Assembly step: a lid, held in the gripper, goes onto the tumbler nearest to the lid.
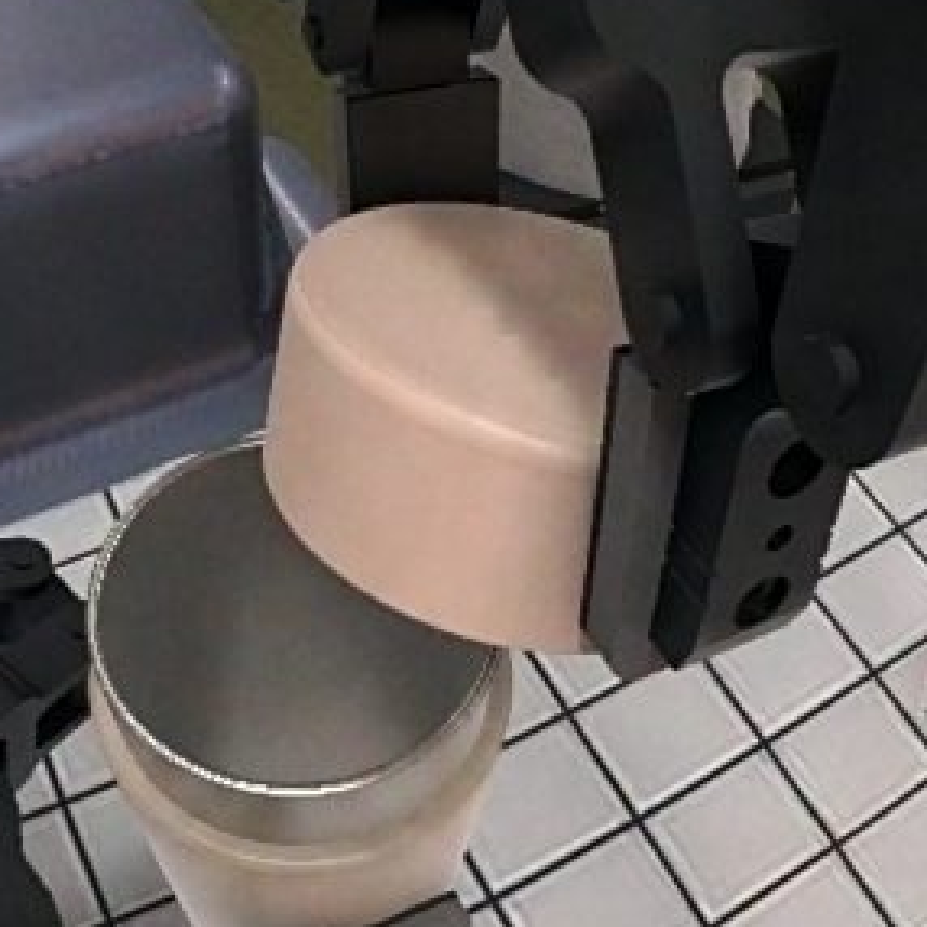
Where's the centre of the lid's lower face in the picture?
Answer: (508, 483)
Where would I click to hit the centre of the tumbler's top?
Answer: (294, 595)
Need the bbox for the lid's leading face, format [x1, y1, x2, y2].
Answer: [262, 358, 738, 657]
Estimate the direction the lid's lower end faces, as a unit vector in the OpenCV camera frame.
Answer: [-0.18, 0.83, 0.52]
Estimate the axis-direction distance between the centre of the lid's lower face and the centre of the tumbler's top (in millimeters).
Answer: 12.0 mm
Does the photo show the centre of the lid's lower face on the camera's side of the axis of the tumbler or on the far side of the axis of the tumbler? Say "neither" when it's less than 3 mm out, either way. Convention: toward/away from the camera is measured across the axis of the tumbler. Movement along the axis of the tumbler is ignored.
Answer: Far side
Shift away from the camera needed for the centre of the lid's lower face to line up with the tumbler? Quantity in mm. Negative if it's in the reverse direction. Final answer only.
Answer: -12.4
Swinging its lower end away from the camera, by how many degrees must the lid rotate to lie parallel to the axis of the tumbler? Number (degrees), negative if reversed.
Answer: 19
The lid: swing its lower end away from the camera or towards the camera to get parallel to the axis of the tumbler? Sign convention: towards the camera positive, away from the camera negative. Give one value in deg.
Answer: -19
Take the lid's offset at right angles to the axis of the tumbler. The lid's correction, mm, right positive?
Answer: -26.5 mm
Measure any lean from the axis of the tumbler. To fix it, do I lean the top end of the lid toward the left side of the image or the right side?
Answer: Left side
